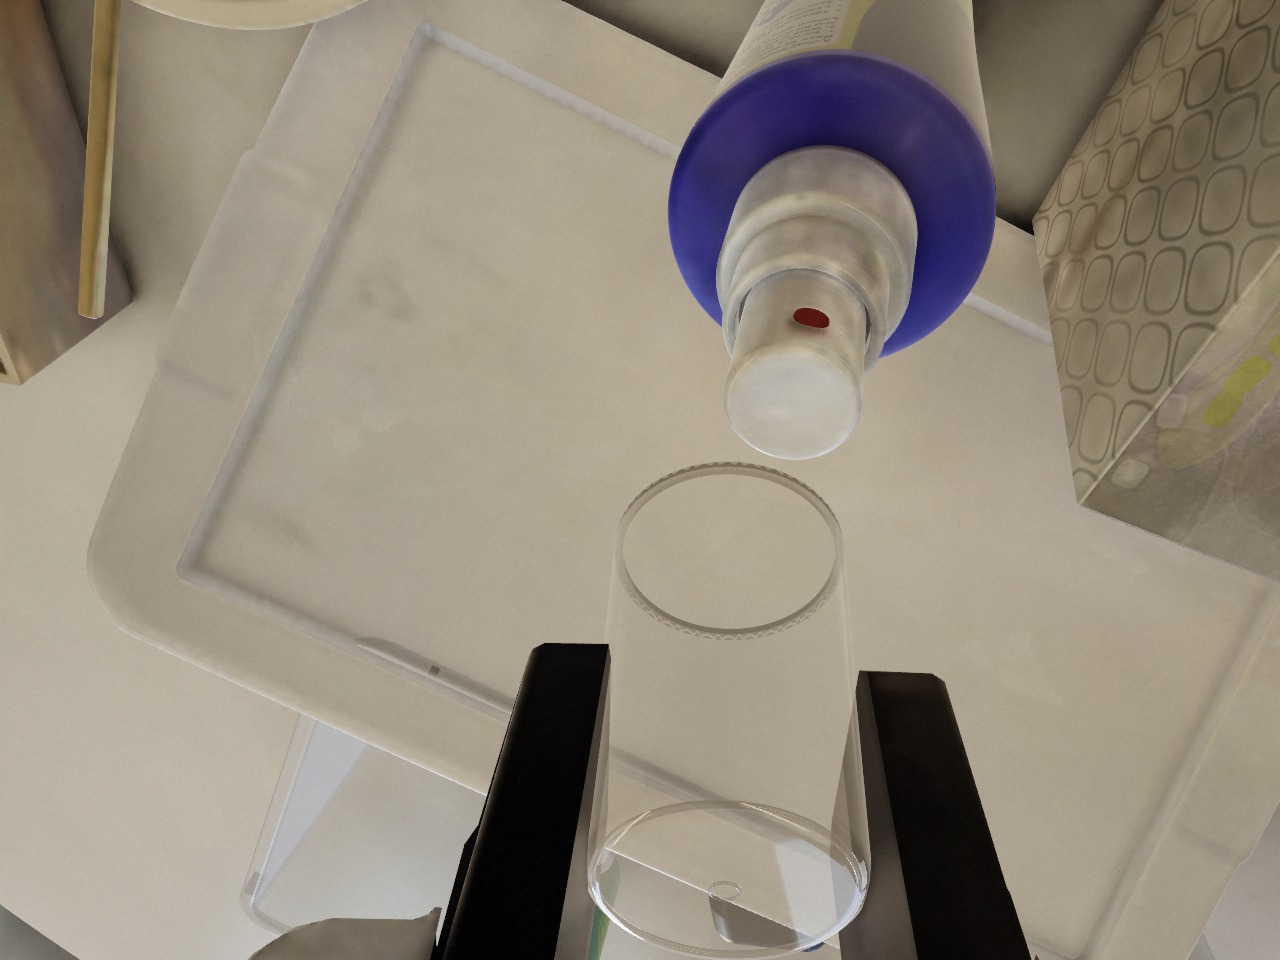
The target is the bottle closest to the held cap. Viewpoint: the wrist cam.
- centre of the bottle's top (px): [790, 407]
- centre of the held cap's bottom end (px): [728, 553]
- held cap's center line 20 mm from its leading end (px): [726, 708]
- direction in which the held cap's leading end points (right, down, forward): [0.08, -0.60, 0.79]
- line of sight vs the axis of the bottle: 33°
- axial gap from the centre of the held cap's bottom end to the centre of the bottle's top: 23.3 mm
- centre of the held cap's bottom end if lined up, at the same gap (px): [764, 533]
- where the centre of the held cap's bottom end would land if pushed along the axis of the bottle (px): [758, 427]
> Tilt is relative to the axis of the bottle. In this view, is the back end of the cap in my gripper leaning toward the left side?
No
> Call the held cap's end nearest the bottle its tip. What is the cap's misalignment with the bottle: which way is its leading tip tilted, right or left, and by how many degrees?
Left, 9 degrees
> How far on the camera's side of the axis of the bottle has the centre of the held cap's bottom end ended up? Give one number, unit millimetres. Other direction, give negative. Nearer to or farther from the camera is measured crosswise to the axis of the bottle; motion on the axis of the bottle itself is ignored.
-3.7
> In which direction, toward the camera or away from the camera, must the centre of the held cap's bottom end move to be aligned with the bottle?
toward
